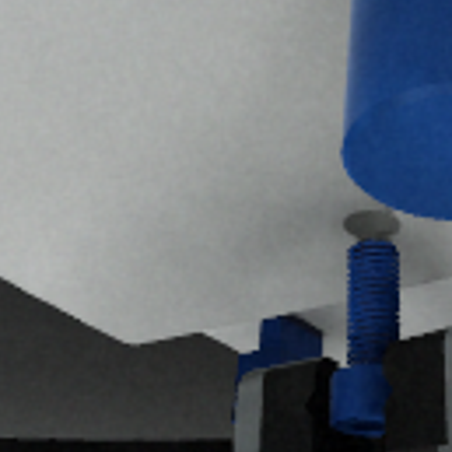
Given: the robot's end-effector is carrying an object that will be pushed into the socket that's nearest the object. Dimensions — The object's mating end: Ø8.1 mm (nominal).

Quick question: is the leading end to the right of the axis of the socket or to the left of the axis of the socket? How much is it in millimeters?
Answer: Right, 0.4 mm
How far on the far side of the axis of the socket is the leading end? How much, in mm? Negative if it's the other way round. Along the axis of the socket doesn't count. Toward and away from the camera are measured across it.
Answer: 3.4
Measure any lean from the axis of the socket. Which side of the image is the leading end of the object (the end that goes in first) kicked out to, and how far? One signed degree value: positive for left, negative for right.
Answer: 2.2°
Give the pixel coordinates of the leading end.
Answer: (373, 250)
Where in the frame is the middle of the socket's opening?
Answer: (371, 226)
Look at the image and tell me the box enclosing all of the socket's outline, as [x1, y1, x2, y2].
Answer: [343, 211, 400, 239]
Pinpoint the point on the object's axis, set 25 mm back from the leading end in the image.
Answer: (374, 405)
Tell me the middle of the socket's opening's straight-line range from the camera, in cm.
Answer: 13.8 cm
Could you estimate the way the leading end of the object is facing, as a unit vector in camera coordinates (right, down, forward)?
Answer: [0.00, -0.87, 0.49]
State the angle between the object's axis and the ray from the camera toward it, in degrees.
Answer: 65.8°
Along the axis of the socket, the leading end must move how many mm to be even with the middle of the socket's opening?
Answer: 2.6 mm
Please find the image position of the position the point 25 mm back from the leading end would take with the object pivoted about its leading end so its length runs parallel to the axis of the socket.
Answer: (368, 402)
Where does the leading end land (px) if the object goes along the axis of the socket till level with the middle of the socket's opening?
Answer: (374, 236)
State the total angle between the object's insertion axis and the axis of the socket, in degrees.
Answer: 4.0°
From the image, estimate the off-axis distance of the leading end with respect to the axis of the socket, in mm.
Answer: 3.4 mm
